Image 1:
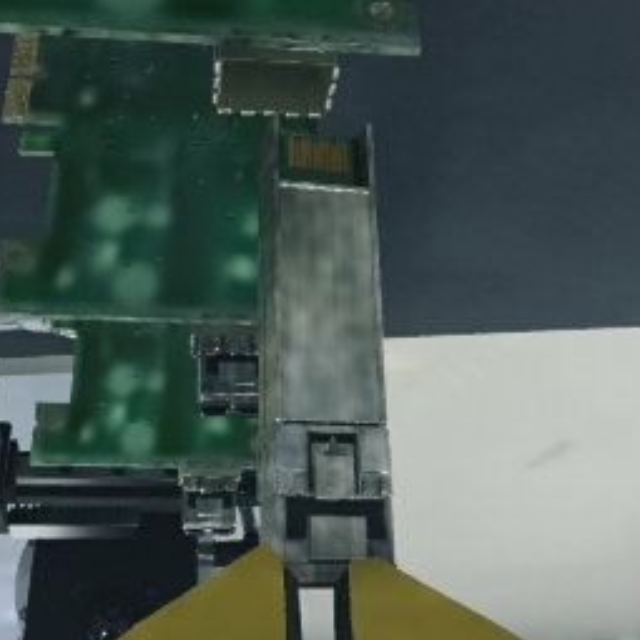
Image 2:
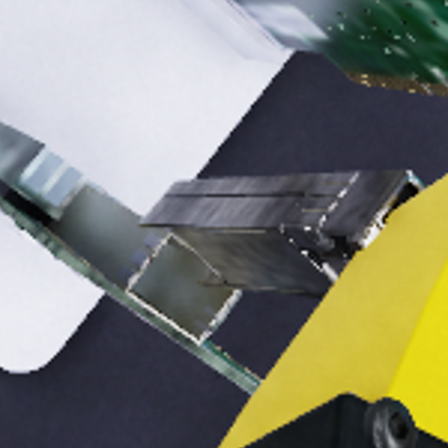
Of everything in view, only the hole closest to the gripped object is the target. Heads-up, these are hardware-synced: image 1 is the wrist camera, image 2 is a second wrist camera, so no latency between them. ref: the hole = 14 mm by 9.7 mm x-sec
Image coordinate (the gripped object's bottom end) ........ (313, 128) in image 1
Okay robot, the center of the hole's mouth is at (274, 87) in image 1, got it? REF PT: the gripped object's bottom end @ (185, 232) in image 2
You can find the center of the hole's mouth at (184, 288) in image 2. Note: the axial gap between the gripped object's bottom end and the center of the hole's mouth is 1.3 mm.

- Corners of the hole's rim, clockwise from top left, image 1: (222, 58), (334, 64), (323, 114), (217, 109)
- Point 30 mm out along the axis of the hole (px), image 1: (280, 294)
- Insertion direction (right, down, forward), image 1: [-0.02, -0.84, 0.55]
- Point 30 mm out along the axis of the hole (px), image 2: (267, 345)
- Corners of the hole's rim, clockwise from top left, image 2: (170, 234), (239, 286), (198, 341), (127, 291)
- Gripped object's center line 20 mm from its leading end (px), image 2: (253, 235)
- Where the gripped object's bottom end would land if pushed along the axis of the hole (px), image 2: (182, 231)
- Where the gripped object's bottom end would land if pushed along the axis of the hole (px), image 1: (313, 120)
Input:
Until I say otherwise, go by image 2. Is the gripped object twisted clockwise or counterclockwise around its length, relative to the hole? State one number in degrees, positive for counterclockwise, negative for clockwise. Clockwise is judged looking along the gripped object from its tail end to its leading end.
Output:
-8
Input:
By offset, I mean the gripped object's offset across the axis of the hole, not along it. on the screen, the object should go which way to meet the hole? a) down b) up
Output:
a
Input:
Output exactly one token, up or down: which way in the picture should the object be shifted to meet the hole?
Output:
down
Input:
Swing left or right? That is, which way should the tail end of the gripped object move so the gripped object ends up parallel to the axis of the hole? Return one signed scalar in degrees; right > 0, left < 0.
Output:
-7
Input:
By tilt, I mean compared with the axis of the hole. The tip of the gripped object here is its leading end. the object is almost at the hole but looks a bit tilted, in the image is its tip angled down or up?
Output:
its tip is angled down.
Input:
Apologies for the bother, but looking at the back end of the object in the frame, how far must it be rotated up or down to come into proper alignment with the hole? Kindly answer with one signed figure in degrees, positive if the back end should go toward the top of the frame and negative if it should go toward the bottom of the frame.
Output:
-9°
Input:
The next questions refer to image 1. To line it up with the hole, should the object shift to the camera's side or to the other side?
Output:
the camera's side
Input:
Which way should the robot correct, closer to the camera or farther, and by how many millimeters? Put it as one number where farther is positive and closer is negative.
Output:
-7.0 mm
